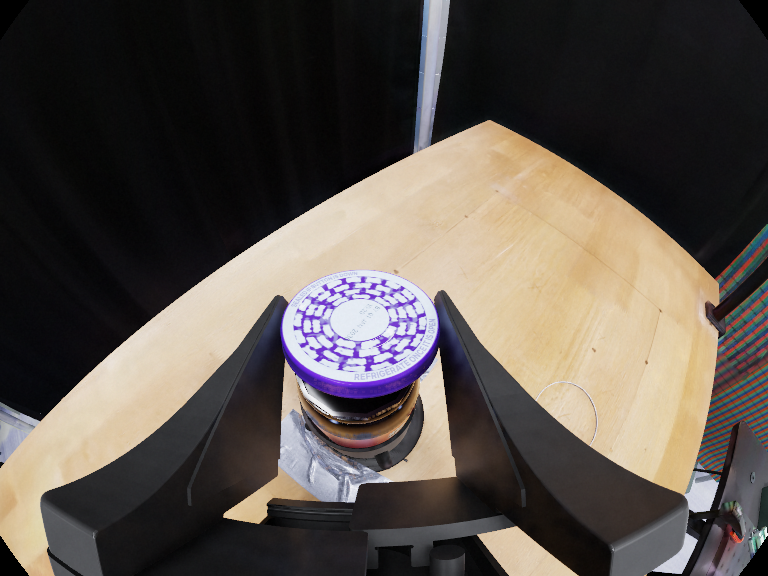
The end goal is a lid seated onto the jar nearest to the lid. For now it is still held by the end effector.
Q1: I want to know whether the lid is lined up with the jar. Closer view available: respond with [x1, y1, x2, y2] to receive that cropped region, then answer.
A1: [190, 210, 500, 520]
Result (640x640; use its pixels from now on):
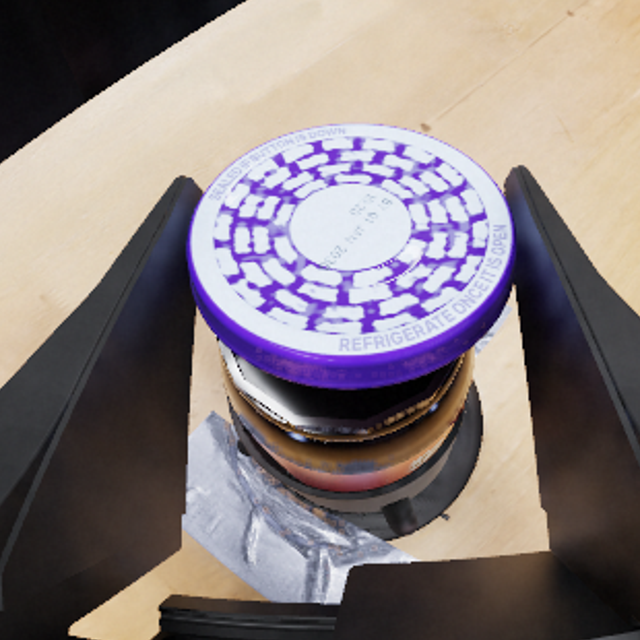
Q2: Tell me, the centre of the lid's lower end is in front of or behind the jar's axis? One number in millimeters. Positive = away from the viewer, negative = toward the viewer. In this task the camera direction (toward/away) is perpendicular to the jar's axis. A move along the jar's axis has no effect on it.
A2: 3.0
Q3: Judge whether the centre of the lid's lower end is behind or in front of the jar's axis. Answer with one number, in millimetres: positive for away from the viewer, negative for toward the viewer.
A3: 3.0
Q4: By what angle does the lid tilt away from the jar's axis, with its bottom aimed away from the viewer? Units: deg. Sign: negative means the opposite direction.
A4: -16
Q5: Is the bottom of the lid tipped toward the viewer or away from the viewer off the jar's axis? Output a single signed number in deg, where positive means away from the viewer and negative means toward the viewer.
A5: -16
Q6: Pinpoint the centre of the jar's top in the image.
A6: (339, 301)
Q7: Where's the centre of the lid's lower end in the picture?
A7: (351, 248)
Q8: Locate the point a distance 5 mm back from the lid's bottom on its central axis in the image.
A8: (350, 231)
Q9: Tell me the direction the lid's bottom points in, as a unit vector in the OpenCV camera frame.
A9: [-0.02, 0.77, 0.64]
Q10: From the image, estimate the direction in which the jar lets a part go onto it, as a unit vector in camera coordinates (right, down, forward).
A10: [-0.03, 0.56, 0.82]
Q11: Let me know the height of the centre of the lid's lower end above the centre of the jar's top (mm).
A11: 20.2
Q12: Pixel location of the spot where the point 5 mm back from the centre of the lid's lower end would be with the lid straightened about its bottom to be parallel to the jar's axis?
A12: (350, 237)
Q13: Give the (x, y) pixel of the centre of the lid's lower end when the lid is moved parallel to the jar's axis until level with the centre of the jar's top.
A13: (354, 287)
